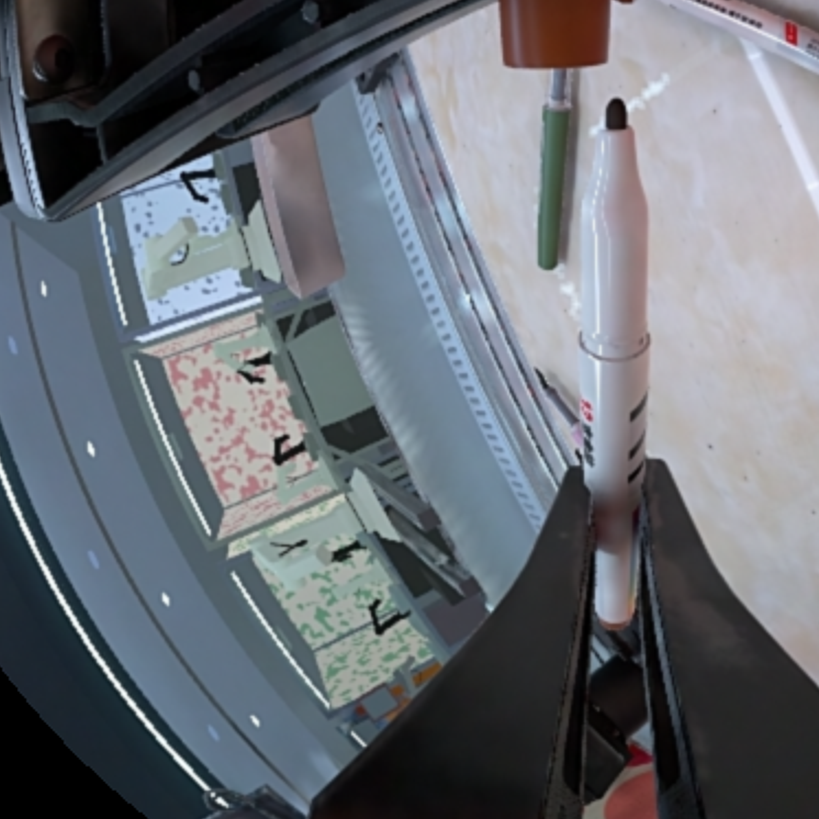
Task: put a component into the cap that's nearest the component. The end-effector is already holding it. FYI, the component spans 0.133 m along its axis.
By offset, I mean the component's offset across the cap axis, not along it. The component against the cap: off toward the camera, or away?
away
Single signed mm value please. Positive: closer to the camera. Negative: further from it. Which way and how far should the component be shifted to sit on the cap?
3
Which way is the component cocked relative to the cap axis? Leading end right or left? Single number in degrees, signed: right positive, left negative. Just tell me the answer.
0
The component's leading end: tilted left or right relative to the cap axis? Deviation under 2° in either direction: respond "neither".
neither
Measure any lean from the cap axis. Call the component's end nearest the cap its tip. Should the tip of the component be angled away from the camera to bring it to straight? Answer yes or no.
yes
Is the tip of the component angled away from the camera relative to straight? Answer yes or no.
no
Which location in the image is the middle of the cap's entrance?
[555, 63]
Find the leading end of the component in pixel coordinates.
[616, 97]
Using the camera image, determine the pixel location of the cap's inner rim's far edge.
[558, 59]
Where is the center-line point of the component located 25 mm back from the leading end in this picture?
[614, 290]
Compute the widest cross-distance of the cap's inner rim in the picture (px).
92
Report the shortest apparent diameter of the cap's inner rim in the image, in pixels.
9
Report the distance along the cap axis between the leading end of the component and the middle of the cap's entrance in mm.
4 mm
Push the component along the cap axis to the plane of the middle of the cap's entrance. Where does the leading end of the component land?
[616, 59]
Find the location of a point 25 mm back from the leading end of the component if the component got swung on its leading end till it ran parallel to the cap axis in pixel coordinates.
[617, 298]
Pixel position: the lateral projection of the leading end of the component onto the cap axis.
[556, 103]
